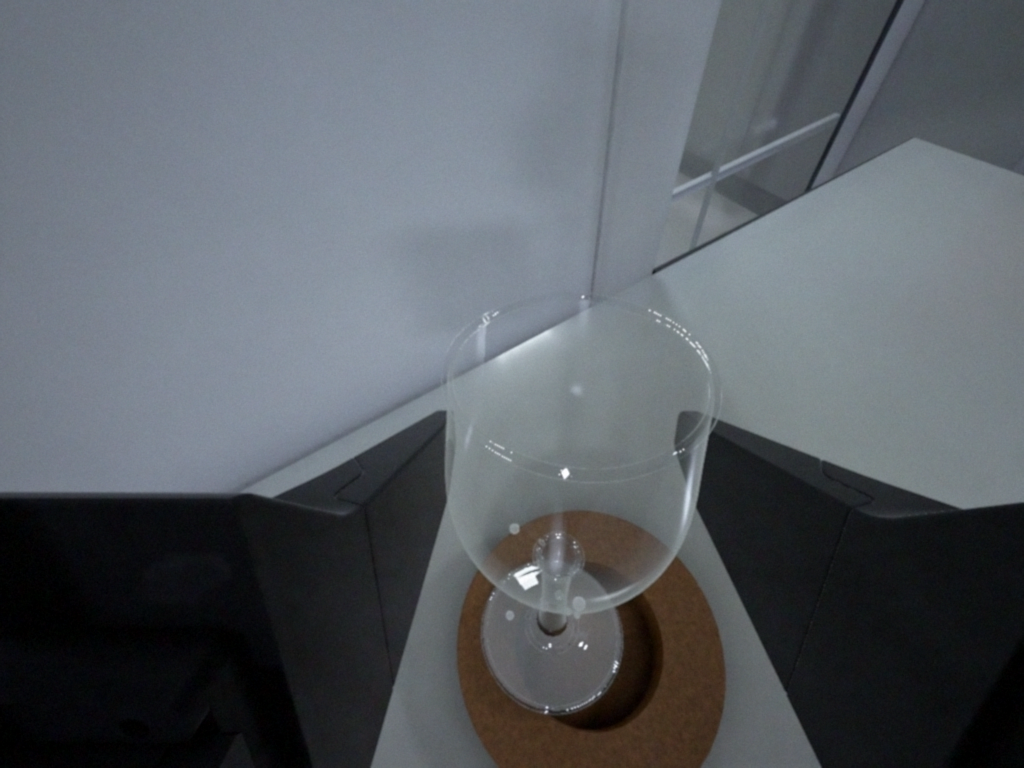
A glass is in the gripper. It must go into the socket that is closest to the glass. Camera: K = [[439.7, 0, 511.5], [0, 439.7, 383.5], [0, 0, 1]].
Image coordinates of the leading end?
(551, 629)

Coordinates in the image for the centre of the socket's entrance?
(586, 638)

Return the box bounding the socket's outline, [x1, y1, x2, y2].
[513, 560, 663, 732]

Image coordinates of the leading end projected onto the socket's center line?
(587, 636)

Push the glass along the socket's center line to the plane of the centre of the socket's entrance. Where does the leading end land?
(550, 631)

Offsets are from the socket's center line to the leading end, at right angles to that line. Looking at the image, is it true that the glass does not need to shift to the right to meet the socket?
No

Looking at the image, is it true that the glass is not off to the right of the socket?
Yes

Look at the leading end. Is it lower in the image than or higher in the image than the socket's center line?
Higher

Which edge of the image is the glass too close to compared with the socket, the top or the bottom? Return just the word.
top

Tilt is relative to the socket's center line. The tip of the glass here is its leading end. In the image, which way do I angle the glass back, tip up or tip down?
Tip up

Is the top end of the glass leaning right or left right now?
Right

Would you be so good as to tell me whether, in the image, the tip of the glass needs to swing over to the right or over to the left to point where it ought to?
It needs to swing 2° over to the right.
